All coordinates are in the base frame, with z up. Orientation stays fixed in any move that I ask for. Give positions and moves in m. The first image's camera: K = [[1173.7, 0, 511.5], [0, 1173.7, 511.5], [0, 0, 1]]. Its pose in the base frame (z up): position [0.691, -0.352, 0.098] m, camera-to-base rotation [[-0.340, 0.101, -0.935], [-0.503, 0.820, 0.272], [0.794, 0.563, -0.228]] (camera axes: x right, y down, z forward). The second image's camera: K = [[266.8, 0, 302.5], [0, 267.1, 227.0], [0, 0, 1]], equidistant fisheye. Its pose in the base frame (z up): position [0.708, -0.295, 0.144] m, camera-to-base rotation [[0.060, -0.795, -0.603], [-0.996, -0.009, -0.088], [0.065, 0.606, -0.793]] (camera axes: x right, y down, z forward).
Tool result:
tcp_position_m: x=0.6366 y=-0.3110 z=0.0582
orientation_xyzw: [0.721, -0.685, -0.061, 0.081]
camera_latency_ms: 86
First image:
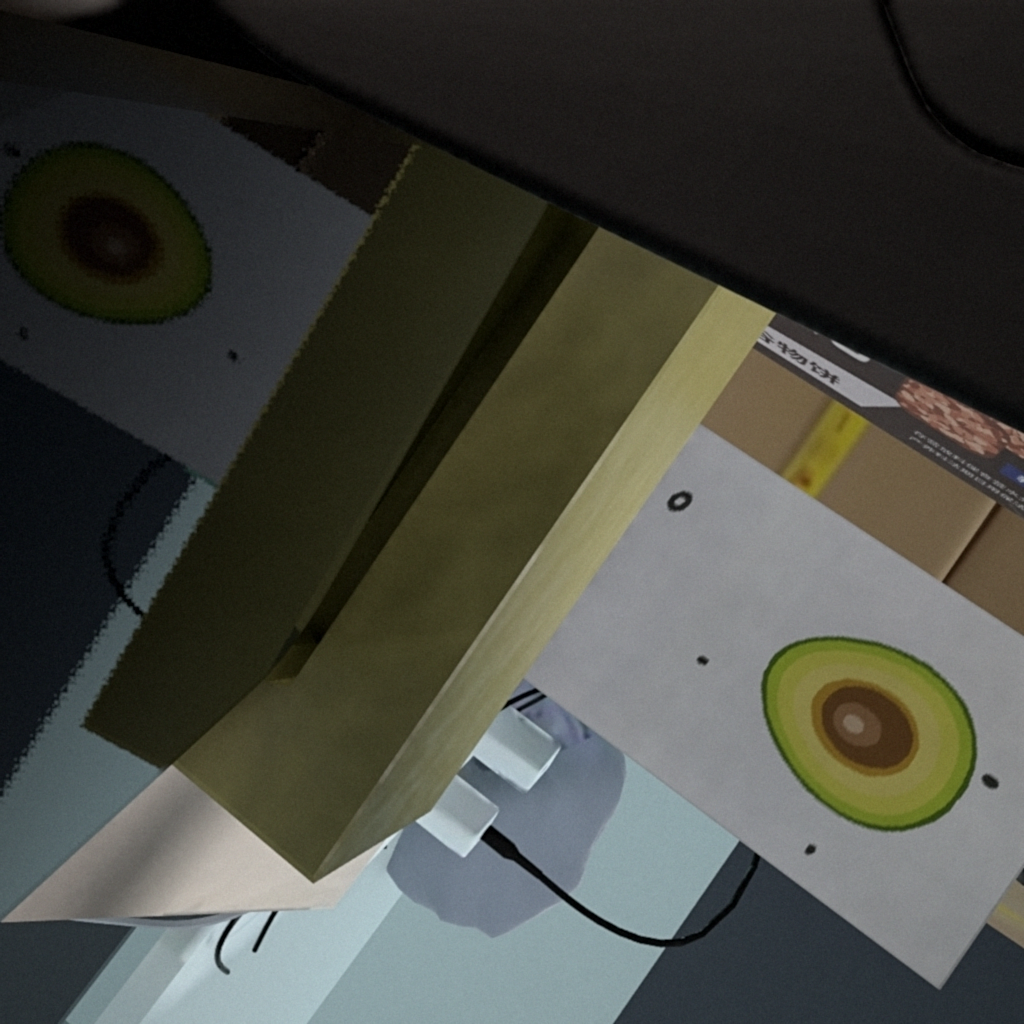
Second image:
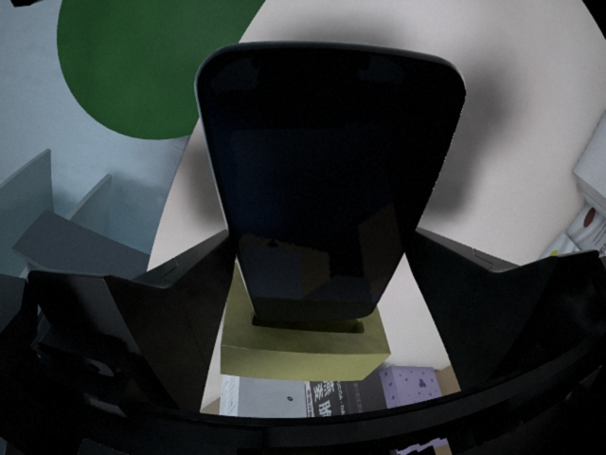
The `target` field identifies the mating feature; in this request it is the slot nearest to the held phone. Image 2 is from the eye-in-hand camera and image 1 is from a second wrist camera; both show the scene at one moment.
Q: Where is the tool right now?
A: x=0.6366 y=-0.3110 z=0.0582

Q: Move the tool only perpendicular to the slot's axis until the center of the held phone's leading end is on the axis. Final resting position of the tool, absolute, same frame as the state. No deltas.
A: x=0.6366 y=-0.3111 z=0.0564
